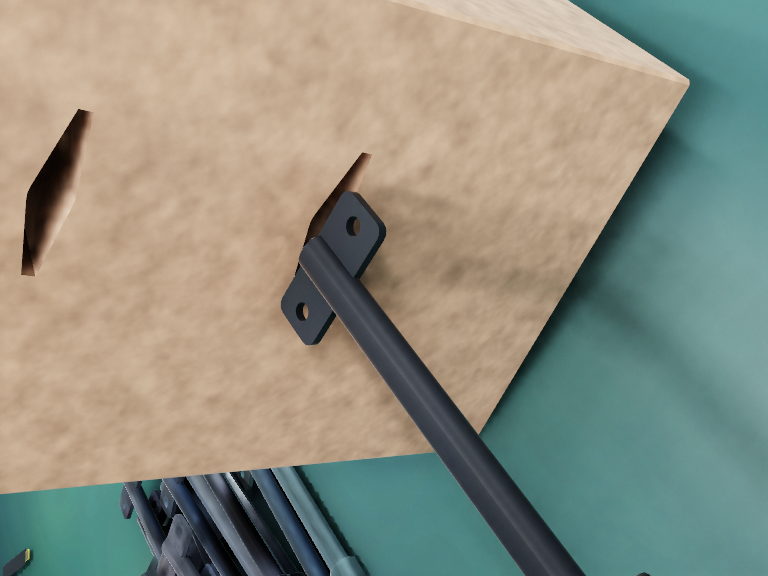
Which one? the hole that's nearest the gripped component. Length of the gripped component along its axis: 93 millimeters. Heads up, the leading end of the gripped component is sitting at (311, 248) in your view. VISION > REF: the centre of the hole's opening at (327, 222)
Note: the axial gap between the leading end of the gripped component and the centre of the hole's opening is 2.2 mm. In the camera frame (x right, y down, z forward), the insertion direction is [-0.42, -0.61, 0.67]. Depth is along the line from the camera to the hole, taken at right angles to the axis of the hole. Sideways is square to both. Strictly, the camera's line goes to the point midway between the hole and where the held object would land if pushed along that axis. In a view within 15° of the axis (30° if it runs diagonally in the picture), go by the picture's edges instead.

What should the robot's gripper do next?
Swing the gripped component's back end 4° to the left and 12° nearer to the camera, pivoting on its leading end. Move the gripped component 3 mm to the right. Then push it straight in.
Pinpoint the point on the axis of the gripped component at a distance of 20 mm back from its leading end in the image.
(408, 378)
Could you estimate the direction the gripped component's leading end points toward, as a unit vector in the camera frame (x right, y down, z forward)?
[-0.54, -0.69, 0.49]
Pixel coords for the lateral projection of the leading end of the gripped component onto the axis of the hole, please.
(334, 233)
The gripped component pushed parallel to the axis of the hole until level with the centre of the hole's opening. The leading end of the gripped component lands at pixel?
(305, 238)
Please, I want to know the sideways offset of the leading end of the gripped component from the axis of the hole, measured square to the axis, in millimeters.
3 mm
